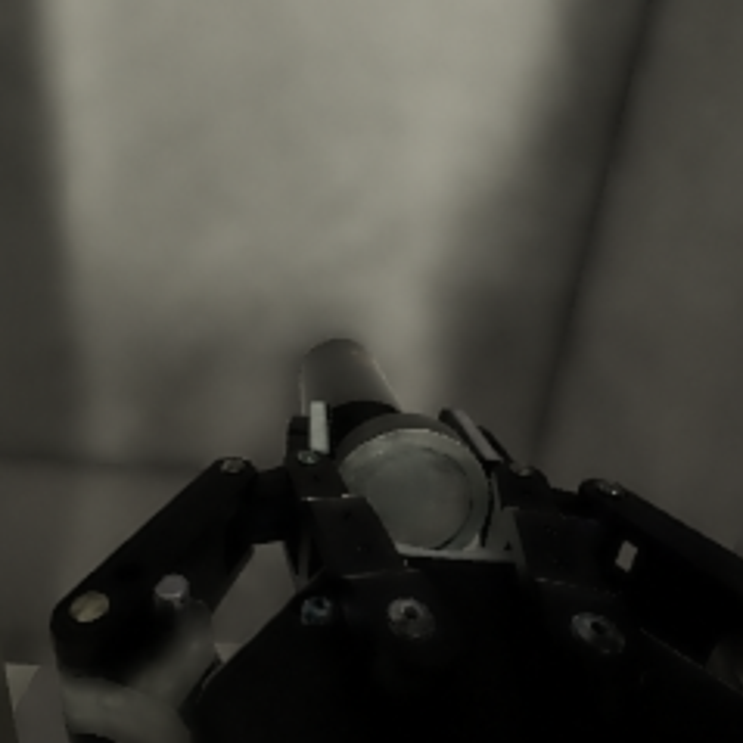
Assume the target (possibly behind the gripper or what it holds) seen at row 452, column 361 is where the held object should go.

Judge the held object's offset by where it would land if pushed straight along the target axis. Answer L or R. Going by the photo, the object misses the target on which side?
R
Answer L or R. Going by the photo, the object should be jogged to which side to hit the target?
L
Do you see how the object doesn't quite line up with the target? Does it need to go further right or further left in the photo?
It needs to go further left.
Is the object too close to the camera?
Yes.
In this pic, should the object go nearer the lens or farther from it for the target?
Farther
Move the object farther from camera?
Yes
